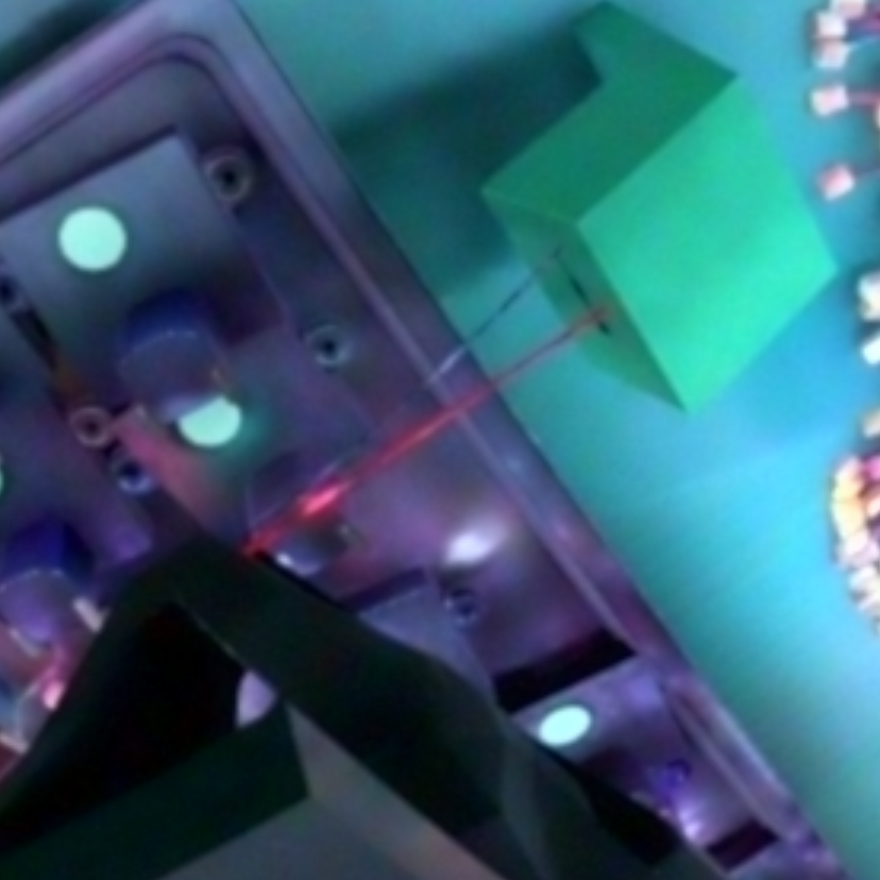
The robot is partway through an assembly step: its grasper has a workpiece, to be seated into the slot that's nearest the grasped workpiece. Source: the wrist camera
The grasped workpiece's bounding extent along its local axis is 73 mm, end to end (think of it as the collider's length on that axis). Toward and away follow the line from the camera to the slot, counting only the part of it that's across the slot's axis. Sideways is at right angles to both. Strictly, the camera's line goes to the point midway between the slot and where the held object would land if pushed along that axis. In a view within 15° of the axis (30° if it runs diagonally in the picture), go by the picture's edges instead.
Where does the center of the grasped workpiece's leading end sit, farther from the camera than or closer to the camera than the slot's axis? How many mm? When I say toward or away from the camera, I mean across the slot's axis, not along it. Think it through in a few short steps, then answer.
Leading end at [585, 279], slot at [583, 296]
Gap along the axis ≈ 0.7 mm
Pushed straight in, it lands at [589, 275]
Its miss has a component of 18.6 px closer to the camera
Scale that way ≈ 2.23 px/mm
Offset = 18.6 / 2.23 = 8.3 mm
So: Closer, 8.3 mm
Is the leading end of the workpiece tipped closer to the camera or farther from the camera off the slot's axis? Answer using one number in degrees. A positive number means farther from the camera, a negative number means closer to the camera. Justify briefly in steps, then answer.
If it were straight, the workpiece would be seen about 73° from end-on
It's seen about 82° from end-on
Its back end leans 82 - 73 = 9° farther from the camera, so its leading end points closer to the camera
So: -9
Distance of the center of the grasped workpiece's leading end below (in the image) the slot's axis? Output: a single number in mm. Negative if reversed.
-1.5
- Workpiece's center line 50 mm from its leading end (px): [274, 520]
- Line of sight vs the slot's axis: 73 degrees
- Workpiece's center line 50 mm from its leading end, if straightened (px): [278, 534]
